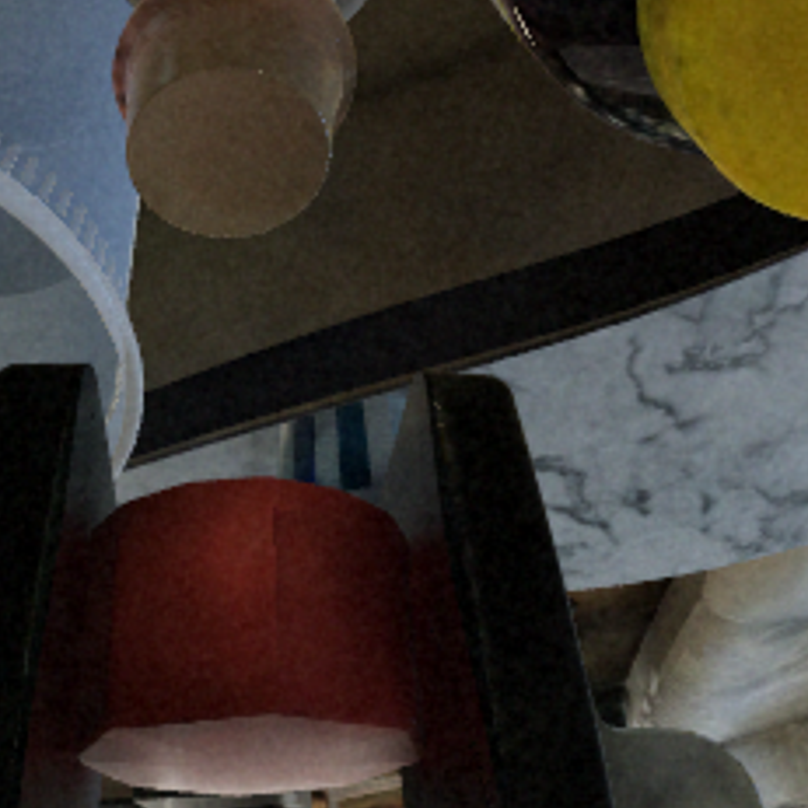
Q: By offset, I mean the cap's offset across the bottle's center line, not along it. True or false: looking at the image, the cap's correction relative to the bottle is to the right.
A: False
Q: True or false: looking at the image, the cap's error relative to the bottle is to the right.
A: True
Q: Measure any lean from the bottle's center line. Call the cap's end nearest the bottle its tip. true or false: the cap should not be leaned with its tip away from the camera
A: false
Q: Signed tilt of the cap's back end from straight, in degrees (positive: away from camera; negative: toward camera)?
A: +5°
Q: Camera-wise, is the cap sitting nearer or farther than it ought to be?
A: farther
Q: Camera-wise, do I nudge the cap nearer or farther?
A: nearer
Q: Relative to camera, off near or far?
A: Far
